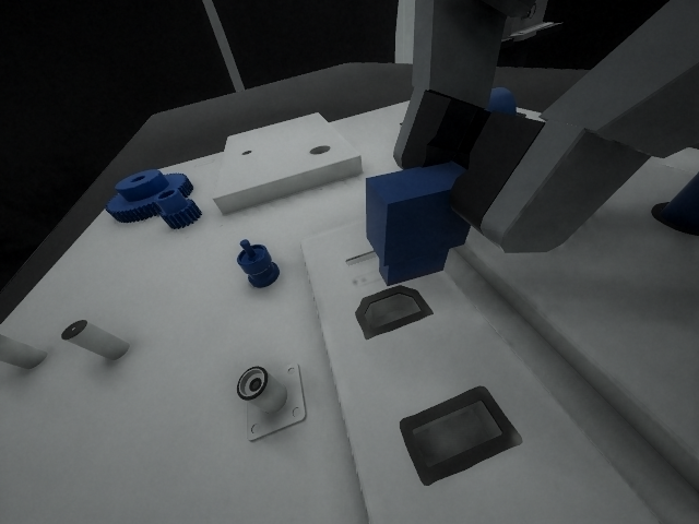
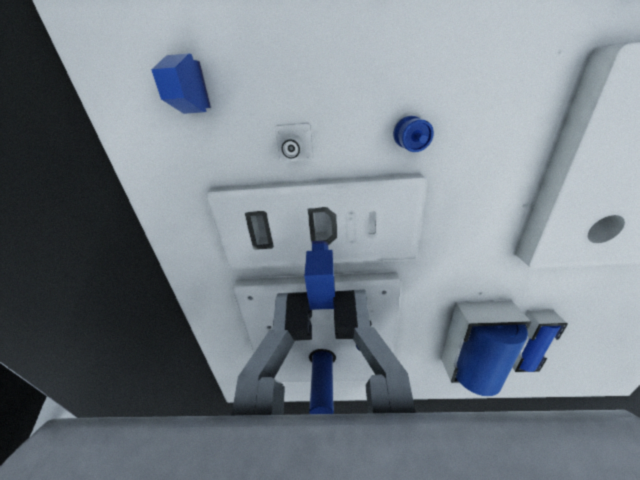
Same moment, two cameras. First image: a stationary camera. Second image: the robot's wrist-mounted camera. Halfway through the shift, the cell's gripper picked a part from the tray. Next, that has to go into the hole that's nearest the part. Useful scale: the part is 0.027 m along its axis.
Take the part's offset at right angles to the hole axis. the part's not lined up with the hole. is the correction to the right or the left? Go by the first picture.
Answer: to the left
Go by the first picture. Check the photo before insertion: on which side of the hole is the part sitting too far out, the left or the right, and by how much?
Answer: The right, 5.9 mm
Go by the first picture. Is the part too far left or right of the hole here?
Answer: right
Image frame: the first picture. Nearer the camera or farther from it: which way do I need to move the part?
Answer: Nearer the camera.
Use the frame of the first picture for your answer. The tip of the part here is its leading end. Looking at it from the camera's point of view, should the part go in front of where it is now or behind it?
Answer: front
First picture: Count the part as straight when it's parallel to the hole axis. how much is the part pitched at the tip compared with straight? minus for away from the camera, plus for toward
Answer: +3°
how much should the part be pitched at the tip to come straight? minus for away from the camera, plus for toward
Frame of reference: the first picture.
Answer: -3°
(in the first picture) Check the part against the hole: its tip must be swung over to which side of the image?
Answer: Right
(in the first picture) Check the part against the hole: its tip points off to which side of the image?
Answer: Left
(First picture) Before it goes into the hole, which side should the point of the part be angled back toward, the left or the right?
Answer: It should be angled back toward the right.
